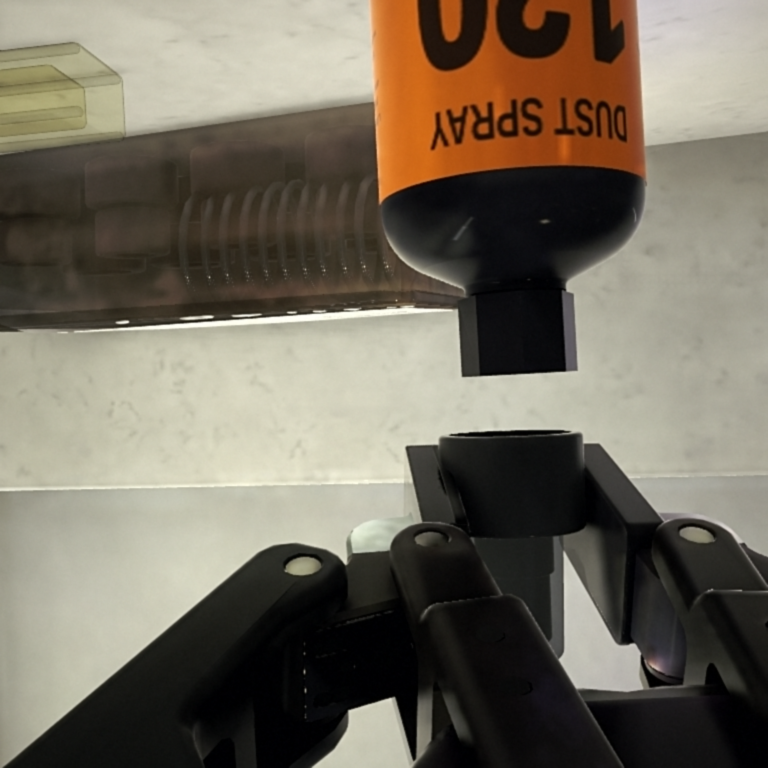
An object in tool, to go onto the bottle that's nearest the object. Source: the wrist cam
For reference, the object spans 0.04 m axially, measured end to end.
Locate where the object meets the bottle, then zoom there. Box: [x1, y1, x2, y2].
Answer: [350, 340, 690, 680]
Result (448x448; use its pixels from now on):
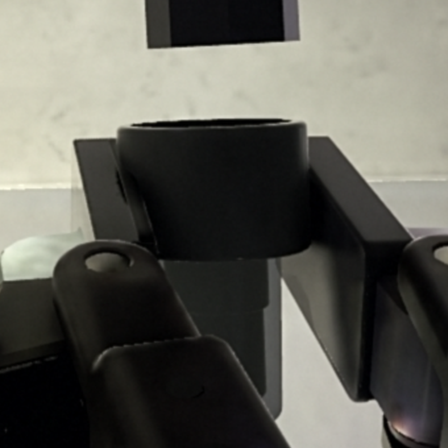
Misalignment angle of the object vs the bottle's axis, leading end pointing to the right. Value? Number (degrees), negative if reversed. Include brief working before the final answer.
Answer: Leading end at [210, 122]
20 mm back along its center line: [215, 268]
If it were straight, that would be at [218, 267]
The difference has a component of 2.4 px to the left
At about 7.33 px/mm, that's 2.4 / 7.33 = 0.3 mm
Its tail end leans asin(0.3 / 20) = 1° that way, so its leading end points to the right
=> 1
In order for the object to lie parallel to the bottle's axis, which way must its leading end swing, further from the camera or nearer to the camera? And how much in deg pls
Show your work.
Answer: Leading end at [210, 122]
20 mm back along its center line: [215, 268]
If it were straight, that would be at [218, 267]
The difference has a component of 0.7 px nearer to the camera
At about 1.44 px/mm, that's 0.7 / 1.44 = 0.5 mm
Its tail end leans asin(0.5 / 20) = 1° that way, so its leading end points further from the camera
=> 1° nearer
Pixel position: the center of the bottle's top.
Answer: [222, 45]
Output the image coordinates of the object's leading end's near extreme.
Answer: [210, 127]
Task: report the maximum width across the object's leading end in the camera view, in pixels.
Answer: 191
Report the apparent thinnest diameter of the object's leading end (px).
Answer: 9
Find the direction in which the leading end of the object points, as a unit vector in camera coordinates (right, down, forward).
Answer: [-0.04, -1.00, 0.01]
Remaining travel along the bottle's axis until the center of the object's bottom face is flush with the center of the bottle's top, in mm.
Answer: 10.6 mm
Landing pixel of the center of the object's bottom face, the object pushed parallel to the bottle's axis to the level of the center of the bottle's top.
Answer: [206, 45]
